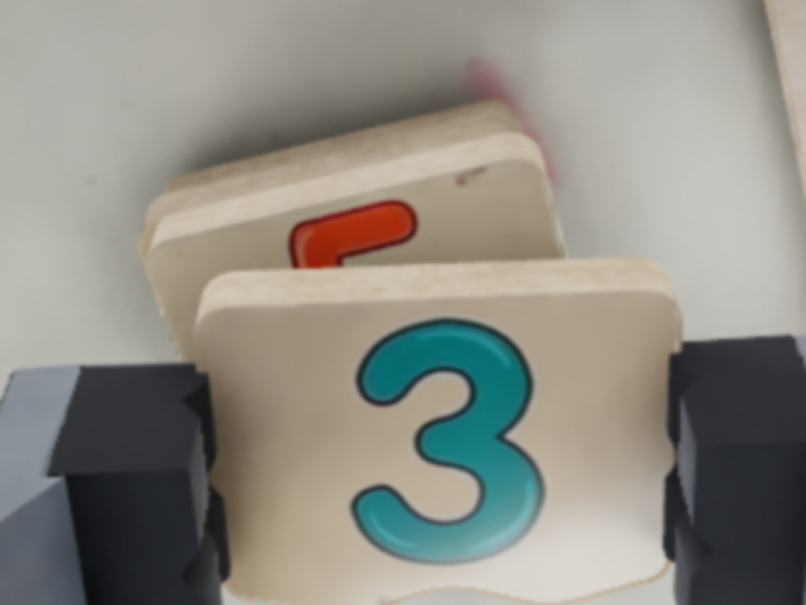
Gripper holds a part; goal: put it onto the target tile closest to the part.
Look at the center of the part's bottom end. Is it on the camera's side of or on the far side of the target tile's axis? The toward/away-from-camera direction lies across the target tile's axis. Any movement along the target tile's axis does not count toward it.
Camera's side
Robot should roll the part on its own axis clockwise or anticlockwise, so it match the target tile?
anticlockwise
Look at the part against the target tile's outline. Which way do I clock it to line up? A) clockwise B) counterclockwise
B
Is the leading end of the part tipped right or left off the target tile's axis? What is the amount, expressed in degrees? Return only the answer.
Left, 0.7 degrees
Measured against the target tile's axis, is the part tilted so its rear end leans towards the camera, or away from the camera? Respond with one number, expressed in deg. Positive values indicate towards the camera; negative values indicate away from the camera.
1.2
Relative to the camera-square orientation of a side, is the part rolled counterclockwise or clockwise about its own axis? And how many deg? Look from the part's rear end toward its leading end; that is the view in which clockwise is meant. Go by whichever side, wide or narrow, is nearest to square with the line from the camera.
Clockwise, 0.4 degrees
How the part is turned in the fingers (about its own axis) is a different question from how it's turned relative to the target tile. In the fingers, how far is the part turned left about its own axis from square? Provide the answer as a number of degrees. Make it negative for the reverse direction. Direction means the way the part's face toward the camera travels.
-0.3
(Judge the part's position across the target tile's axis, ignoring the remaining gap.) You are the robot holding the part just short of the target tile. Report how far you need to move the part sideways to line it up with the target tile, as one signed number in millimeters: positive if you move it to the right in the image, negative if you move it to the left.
-5.3 mm
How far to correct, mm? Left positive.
5.3 mm
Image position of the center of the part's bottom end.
(442, 422)
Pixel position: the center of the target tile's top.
(379, 339)
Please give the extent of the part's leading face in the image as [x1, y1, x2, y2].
[197, 254, 673, 577]
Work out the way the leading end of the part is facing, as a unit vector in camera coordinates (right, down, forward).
[-0.05, -0.47, 0.88]
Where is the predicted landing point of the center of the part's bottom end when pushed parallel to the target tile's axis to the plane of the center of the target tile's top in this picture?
(439, 308)
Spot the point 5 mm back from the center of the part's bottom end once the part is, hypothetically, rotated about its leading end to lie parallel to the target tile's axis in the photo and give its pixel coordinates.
(442, 459)
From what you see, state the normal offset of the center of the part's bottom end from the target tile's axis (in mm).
6.2 mm
